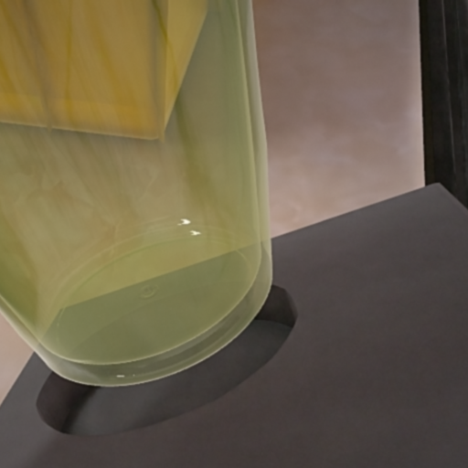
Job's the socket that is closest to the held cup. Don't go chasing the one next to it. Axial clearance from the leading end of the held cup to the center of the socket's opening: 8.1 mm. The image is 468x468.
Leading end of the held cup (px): (151, 302)
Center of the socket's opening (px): (162, 348)
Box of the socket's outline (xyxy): [37, 281, 297, 435]
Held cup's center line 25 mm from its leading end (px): (117, 218)
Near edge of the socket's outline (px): (189, 412)
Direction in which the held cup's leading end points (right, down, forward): [0.33, 0.73, 0.60]
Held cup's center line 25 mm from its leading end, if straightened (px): (112, 211)
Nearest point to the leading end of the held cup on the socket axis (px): (149, 320)
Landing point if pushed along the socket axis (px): (163, 329)
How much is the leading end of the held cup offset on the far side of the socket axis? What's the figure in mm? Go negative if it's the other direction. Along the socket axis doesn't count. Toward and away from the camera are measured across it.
+10.9
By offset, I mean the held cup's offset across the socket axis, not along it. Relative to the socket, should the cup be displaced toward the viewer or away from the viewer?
Toward the viewer
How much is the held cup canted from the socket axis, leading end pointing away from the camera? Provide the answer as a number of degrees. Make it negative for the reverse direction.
+14
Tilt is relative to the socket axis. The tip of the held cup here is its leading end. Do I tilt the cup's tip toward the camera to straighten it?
Yes.
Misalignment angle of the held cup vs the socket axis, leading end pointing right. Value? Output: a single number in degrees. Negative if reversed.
-1
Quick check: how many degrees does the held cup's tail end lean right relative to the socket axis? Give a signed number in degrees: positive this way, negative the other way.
+1
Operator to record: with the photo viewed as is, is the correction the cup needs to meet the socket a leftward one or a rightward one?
Leftward
